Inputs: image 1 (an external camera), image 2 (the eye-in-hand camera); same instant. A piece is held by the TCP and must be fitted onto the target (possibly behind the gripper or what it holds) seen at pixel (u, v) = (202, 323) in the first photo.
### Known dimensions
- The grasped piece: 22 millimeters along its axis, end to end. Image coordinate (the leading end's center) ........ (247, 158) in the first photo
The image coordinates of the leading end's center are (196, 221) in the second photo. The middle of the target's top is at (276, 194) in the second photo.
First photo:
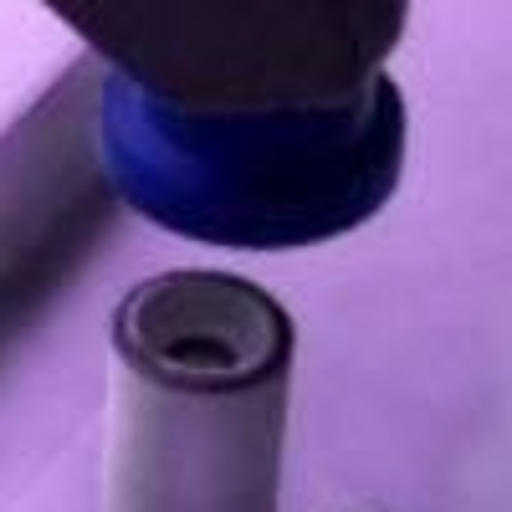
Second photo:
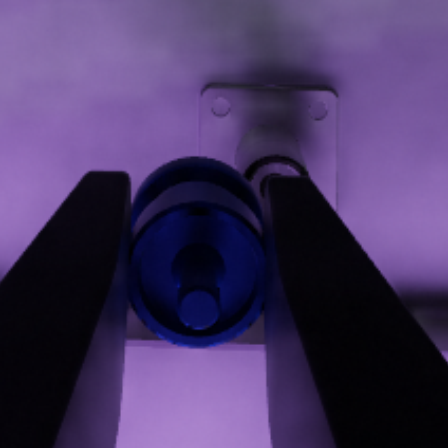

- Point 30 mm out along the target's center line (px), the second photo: (301, 311)
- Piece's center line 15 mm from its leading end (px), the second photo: (198, 275)
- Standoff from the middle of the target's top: 2.8 mm
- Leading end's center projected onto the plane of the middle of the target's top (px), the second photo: (196, 213)
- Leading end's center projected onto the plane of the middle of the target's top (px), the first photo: (243, 205)

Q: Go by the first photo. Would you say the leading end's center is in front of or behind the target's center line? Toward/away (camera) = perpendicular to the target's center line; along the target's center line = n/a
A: Behind

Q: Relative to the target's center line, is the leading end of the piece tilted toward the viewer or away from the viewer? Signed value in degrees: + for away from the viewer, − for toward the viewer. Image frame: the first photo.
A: 1.8
